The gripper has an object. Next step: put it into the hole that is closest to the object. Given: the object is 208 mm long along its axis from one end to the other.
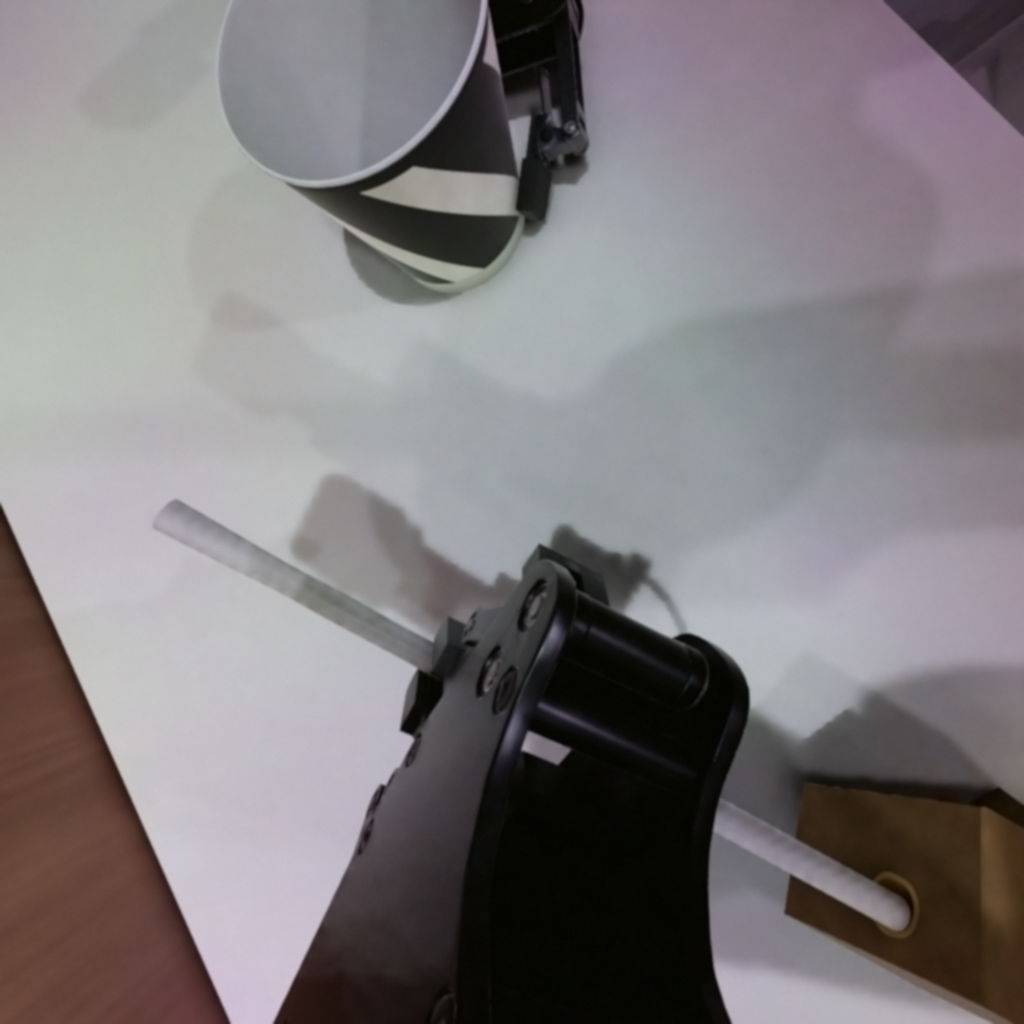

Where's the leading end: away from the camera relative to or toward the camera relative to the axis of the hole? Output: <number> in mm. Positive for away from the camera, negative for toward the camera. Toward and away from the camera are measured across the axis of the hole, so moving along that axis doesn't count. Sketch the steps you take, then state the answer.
Leading end at [896, 912], hole at [892, 903]
Gap along the axis ≈ 0.5 mm
Pushed straight in, it lands at [897, 913]
Its miss has a component of 7.1 px toward the camera
Scale that way ≈ 4.07 px/mm
Offset = 7.1 / 4.07 = 1.7 mm
So: -1.7
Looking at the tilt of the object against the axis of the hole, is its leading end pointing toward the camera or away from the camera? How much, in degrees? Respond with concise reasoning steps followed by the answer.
Leading end at [896, 912]
50 mm back along its center line: [722, 818]
If it were straight, that would be at [723, 818]
The difference has a component of 1.0 px away from the camera
At about 2.63 px/mm, that's 1.0 / 2.63 = 0.4 mm
Its tail end leans asin(0.4 / 50) = 0° that way
So: 0°
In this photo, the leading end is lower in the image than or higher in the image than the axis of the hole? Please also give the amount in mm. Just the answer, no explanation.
Lower, 1.5 mm
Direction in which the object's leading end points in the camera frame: [0.88, 0.48, 0.01]
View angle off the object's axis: 44°
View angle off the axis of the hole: 44°
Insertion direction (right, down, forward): [0.87, 0.48, 0.02]
